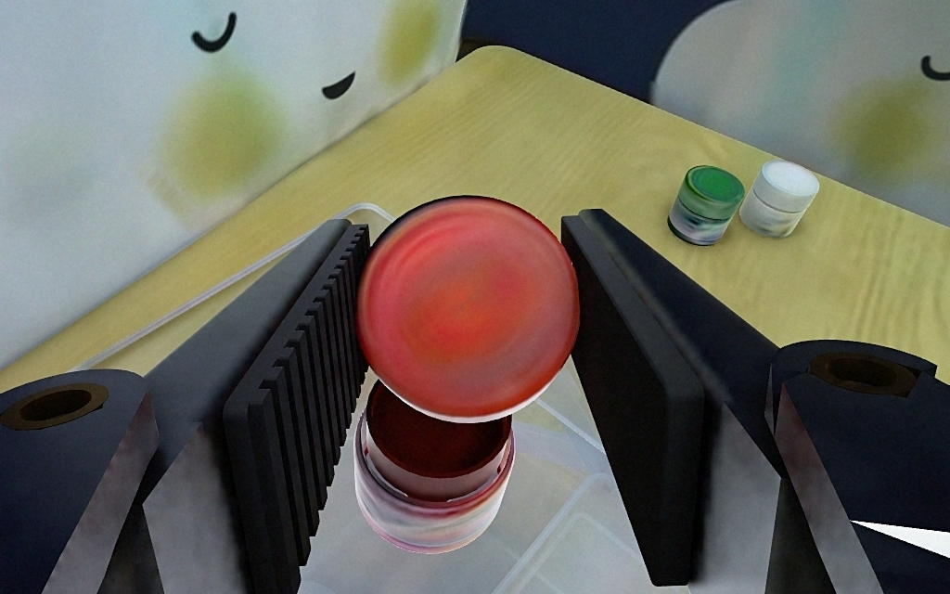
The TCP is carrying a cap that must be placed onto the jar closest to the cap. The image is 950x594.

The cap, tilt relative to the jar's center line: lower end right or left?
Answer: right

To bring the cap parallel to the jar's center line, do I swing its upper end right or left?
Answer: right

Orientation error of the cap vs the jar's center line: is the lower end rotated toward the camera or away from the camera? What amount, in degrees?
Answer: 29.6° away

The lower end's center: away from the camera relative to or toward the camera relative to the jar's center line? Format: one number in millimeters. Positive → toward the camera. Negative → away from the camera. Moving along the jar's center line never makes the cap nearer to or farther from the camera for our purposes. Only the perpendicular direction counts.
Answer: -0.6

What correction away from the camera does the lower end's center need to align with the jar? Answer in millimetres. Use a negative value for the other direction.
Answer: -0.6
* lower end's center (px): (468, 317)
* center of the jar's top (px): (439, 410)
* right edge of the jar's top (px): (512, 421)
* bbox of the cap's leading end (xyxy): [364, 218, 572, 422]
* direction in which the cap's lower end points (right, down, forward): [0.01, 0.23, 0.97]
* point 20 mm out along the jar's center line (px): (448, 347)
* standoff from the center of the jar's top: 27.7 mm
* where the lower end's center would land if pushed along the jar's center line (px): (452, 409)
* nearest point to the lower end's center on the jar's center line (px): (453, 317)
